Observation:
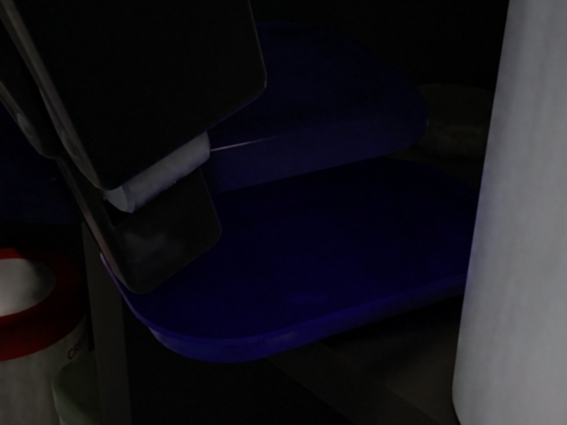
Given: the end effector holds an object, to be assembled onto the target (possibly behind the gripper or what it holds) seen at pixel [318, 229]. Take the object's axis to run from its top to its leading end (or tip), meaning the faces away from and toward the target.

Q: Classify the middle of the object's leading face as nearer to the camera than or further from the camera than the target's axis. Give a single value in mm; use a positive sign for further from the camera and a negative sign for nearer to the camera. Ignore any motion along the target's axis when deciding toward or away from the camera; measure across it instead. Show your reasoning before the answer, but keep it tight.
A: Leading end at (196, 111), target at (318, 229)
Gap along the axis ≈ 35.9 mm
Pushed straight on, it lands at (200, 241)
Its miss has a component of 12.7 px nearer to the camera
Scale that way ≈ 1.9 px/mm
Offset = 12.7 / 1.9 = 6.7 mm
=> -6.7
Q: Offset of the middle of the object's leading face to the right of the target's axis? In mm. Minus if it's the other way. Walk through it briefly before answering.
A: Leading end at (196, 111), target at (318, 229)
Gap along the axis ≈ 35.9 mm
Pushed straight on, it lands at (200, 241)
Its miss has a component of 118.0 px to the left
Scale that way ≈ 3.77 px/mm
Offset = 118.0 / 3.77 = 31.3 mm
=> -31.3
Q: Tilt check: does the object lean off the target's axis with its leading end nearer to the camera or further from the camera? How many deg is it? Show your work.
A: If it were straight, the object would be seen about 69° from end-on
It's seen about 63° from end-on
Its top leans 69 - 63 = 6° nearer to the camera, so its leading end points further from the camera
=> Further, 6°
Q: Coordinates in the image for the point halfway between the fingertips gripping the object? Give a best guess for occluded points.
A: (88, 199)
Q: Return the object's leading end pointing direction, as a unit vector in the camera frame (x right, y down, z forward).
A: [-0.08, 0.83, 0.56]
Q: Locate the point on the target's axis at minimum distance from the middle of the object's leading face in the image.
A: (325, 105)
